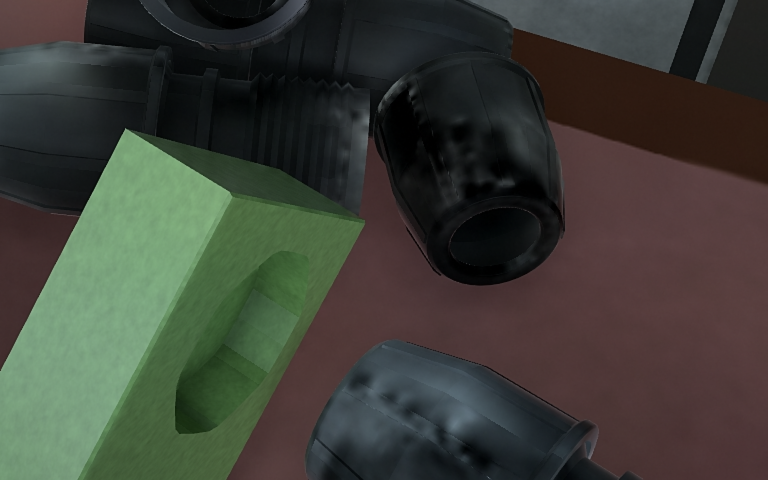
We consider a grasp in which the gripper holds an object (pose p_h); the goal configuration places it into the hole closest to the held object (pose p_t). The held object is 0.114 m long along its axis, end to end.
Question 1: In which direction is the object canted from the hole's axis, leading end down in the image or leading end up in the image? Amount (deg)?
0 degrees
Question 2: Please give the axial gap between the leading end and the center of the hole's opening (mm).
17.7
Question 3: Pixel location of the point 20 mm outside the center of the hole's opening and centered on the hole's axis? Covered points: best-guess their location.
[326, 397]
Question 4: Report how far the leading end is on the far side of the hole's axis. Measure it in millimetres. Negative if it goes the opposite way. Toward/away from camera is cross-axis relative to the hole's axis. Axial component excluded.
25.6
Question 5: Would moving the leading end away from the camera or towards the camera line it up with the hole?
Towards
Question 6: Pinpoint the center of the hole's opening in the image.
[244, 343]
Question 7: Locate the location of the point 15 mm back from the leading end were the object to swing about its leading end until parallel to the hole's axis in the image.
[409, 445]
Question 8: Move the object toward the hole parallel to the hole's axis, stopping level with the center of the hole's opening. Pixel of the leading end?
[283, 363]
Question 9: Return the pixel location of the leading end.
[350, 407]
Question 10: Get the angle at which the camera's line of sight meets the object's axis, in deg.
74
